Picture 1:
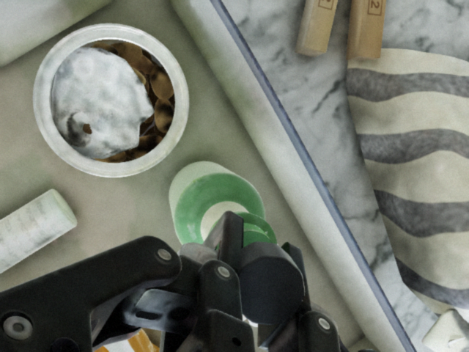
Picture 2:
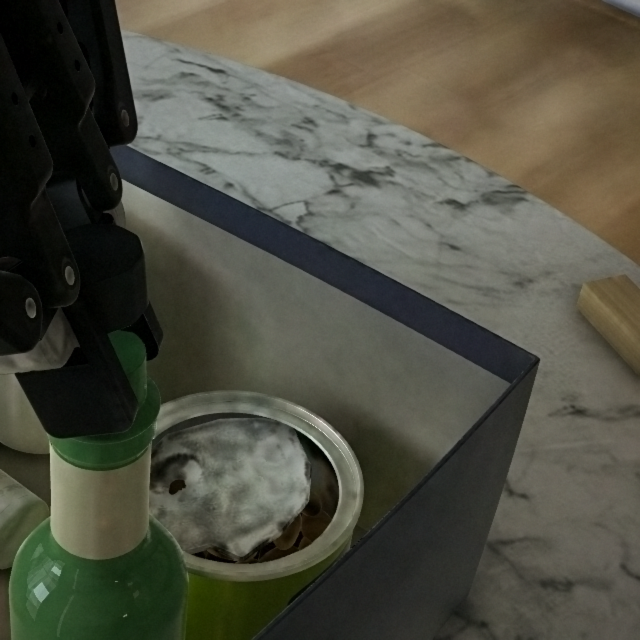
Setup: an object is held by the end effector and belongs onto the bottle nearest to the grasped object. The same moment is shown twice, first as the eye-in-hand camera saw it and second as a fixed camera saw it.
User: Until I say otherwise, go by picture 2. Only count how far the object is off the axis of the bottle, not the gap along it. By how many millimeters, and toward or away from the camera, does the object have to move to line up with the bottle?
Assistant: 1.4 mm away from the camera.
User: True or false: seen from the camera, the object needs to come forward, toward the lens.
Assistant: False
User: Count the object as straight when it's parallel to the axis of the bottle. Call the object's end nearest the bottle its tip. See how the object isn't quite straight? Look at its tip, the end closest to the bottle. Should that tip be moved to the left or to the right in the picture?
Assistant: Left
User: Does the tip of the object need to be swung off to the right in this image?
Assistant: No.
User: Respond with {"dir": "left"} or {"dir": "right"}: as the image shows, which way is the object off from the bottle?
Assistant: {"dir": "left"}
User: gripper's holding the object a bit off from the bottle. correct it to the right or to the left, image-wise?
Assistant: to the right
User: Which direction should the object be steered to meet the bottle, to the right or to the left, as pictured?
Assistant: It should be steered to the right.
